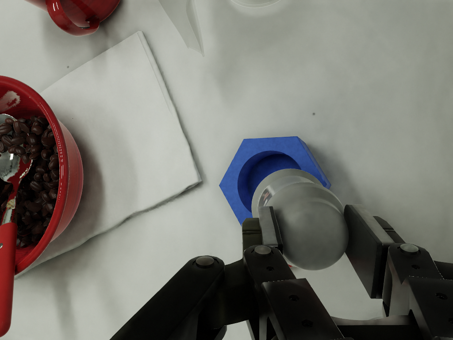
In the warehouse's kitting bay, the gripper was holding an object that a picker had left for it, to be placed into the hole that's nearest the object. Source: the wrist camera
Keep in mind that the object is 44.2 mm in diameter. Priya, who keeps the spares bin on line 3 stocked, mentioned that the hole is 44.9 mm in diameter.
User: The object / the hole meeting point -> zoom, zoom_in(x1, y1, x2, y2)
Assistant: zoom_in(170, 50, 450, 330)
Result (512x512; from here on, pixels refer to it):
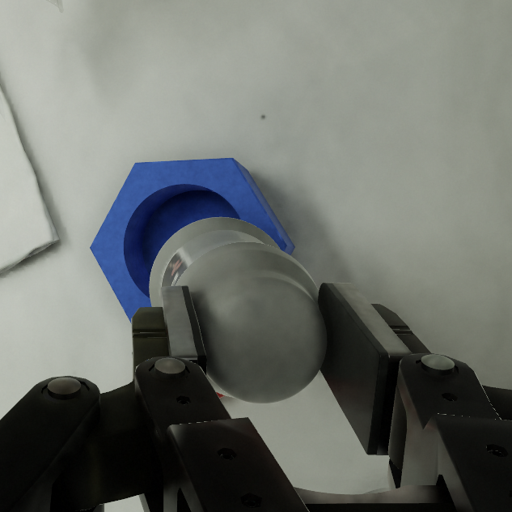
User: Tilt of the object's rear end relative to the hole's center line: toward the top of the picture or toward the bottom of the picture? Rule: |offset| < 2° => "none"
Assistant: Down
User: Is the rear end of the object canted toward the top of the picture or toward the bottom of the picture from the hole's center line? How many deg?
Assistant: Down, 7.9°
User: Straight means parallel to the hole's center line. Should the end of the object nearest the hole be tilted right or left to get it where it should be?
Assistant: right
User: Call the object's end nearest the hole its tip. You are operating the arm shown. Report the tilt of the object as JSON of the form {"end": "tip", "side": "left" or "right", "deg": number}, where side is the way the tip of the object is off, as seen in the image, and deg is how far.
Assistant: {"end": "tip", "side": "left", "deg": 17.9}
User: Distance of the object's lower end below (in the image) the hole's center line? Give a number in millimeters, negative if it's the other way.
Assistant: 13
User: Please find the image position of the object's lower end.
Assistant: (219, 286)
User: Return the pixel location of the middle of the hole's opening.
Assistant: (183, 246)
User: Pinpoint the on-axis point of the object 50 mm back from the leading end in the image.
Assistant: (248, 323)
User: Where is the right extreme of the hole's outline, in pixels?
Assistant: (247, 246)
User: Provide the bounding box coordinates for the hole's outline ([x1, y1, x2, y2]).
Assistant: [123, 184, 246, 310]
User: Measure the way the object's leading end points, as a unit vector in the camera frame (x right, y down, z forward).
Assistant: [0.02, -0.08, 1.00]
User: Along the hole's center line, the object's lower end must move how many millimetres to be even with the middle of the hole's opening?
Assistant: Hard to tell when looking along the axis: roughly 17 to 44 mm. A side view would settle it.
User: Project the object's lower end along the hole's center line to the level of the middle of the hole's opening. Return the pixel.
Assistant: (231, 283)
